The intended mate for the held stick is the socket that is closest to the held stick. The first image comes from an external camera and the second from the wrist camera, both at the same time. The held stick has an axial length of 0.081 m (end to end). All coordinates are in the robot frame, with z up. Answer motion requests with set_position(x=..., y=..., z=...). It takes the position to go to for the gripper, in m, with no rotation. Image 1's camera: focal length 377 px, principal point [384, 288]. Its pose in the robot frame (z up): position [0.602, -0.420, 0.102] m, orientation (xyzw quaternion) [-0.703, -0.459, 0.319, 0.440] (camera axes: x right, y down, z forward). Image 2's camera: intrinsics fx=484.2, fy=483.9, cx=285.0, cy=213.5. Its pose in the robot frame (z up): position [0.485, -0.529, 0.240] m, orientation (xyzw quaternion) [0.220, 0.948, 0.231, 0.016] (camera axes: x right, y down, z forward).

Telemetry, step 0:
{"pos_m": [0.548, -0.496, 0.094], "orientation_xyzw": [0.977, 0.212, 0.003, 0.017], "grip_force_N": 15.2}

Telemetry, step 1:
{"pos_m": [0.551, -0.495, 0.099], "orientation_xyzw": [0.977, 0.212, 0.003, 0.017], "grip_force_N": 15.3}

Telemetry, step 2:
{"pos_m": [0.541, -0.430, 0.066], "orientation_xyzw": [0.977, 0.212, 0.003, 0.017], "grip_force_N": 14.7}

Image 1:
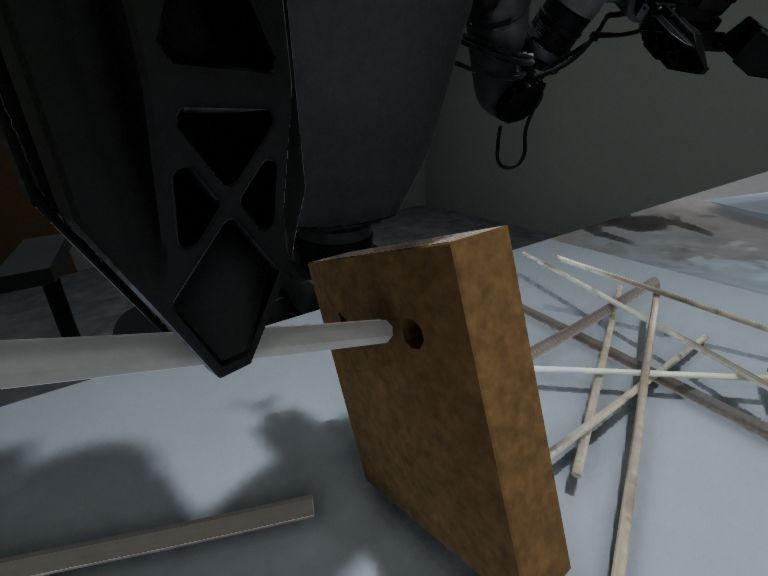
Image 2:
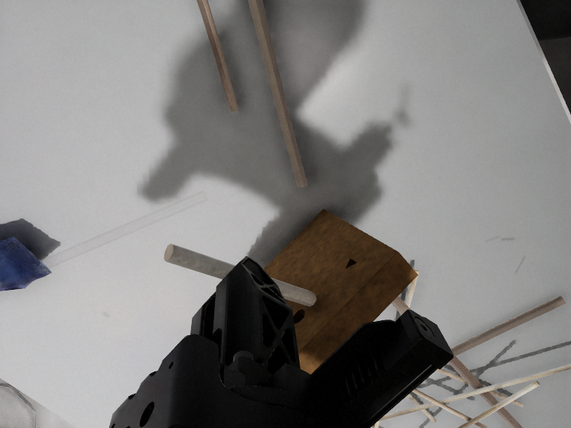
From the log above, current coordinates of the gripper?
[0.541, -0.430, 0.066]
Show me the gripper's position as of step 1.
[0.551, -0.495, 0.099]
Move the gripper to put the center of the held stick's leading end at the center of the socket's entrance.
set_position(x=0.550, y=-0.426, z=0.069)
